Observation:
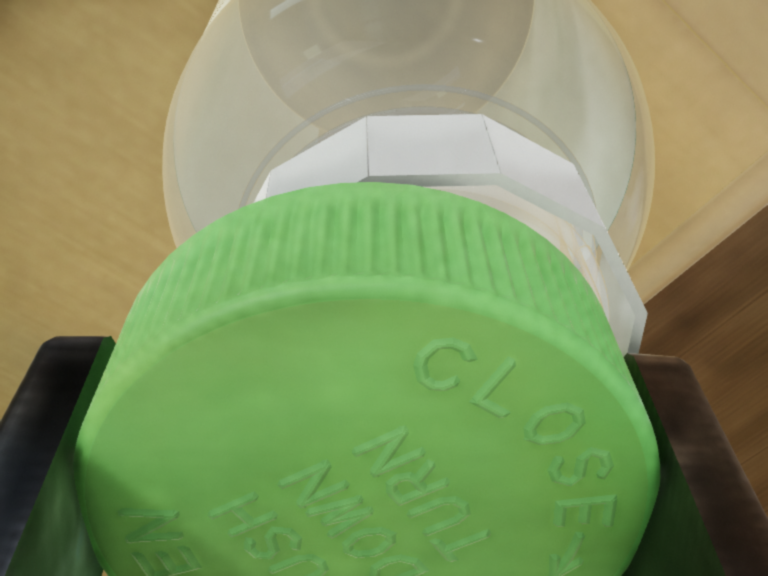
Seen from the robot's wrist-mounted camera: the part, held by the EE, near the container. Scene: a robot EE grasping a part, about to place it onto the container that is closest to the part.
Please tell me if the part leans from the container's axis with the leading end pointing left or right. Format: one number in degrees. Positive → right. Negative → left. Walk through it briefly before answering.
Leading end at (368, 399)
10 mm back along its center line: (368, 461)
If it were straight, that would be at (369, 462)
The difference has a component of 1.1 px left
At about 9.06 px/mm, that's 1.1 / 9.06 = 0.1 mm
Its back end leans asin(0.1 / 10) = 1° that way, so its leading end points right
Answer: 1
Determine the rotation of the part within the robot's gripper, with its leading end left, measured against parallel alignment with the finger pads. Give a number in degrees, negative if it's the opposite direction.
0
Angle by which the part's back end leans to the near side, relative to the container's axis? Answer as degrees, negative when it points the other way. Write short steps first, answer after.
If it were straight, the part would be seen about 43° from end-on
It's seen about 43° from end-on
Its back end leans 43 - 43 = 0°
Answer: 0
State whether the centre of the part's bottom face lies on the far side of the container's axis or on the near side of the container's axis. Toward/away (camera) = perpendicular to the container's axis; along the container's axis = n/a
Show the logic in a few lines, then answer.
Leading end at (368, 399), container at (428, 363)
Gap along the axis ≈ 3.2 mm
Pushed straight on, it lands at (367, 381)
Its miss has a component of 14.3 px to the far side
Scale that way ≈ 6.14 px/mm
Offset = 14.3 / 6.14 = 2.3 mm
Answer: far side
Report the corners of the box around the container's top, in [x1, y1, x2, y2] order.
[210, 173, 647, 503]
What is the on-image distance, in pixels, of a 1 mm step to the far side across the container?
6.2
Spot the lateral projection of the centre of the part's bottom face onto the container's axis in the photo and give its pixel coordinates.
(430, 381)
